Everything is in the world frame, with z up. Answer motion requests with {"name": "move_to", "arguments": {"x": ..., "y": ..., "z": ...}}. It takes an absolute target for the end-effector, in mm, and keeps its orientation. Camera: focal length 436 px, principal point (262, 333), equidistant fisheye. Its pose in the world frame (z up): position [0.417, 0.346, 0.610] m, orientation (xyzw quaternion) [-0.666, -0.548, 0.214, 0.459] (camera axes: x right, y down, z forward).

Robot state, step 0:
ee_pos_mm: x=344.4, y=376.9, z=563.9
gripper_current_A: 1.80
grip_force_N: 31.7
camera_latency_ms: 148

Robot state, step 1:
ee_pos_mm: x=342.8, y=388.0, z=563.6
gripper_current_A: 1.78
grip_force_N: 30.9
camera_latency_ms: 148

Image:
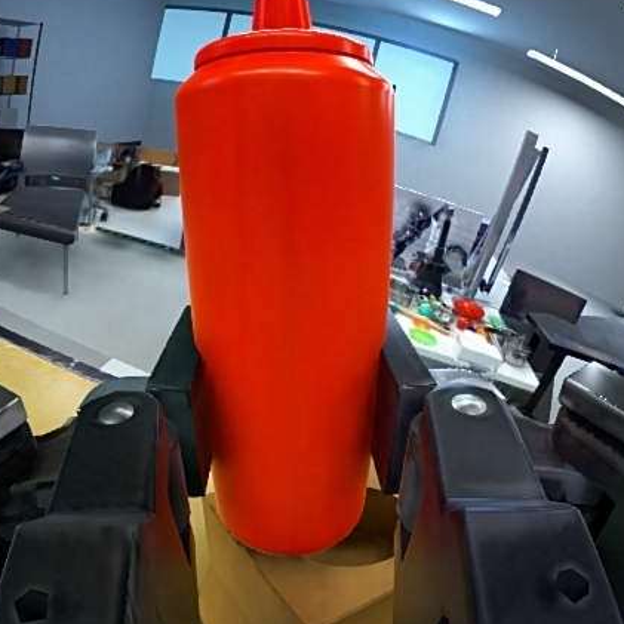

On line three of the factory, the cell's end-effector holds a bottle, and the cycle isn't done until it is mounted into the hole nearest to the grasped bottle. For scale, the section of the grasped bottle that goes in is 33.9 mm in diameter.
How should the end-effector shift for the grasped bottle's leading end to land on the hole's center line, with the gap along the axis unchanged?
{"name": "move_to", "arguments": {"x": 344.1, "y": 402.5, "z": 566.2}}
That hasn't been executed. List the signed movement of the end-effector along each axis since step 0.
x=-1.6, y=11.1, z=-0.3
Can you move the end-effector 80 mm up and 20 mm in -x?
{"name": "move_to", "arguments": {"x": 322.8, "y": 388.0, "z": 643.6}}
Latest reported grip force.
30.9 N
